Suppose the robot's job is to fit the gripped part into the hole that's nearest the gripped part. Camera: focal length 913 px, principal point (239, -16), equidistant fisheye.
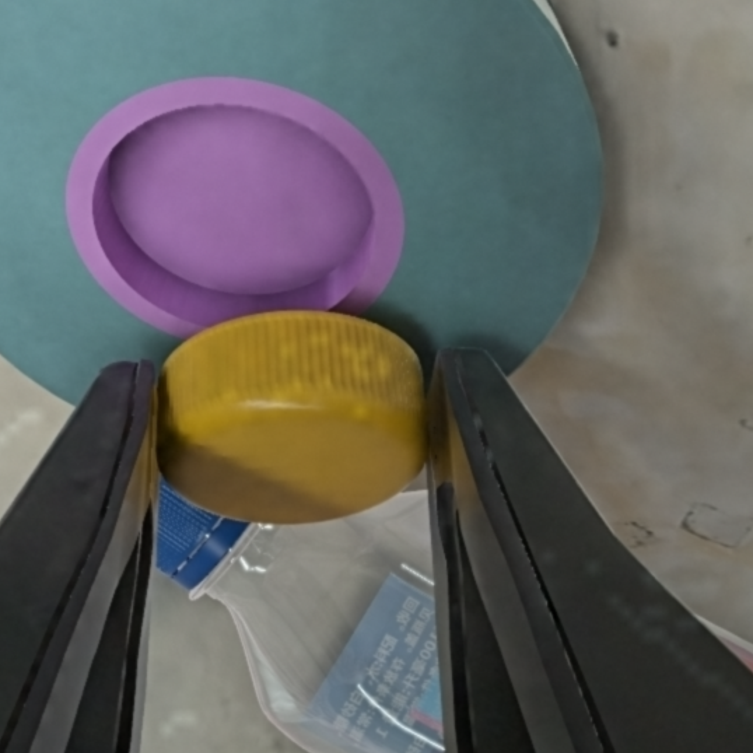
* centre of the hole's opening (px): (231, 228)
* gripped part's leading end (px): (290, 389)
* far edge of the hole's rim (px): (217, 329)
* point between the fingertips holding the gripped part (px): (295, 408)
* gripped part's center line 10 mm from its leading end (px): (293, 464)
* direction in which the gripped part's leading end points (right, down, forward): [0.00, -0.51, 0.86]
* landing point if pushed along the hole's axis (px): (294, 351)
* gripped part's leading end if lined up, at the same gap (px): (222, 264)
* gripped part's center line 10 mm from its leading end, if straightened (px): (281, 456)
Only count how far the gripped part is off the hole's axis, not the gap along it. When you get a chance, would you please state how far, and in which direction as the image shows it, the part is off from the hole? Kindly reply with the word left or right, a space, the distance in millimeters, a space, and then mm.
right 9.4 mm
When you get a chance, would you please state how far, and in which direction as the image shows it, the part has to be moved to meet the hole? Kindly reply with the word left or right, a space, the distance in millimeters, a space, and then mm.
left 9.4 mm
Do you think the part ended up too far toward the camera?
No
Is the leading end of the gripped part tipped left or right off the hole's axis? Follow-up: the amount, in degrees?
8.3° left
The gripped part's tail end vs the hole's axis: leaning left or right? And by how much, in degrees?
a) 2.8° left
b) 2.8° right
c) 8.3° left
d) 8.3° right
d
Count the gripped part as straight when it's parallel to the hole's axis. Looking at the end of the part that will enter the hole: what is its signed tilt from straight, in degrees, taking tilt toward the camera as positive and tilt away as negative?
8.2°
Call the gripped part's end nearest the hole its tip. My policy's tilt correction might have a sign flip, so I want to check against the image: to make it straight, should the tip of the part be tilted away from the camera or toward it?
The tip should be tilted away from the camera.
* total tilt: 11.6°
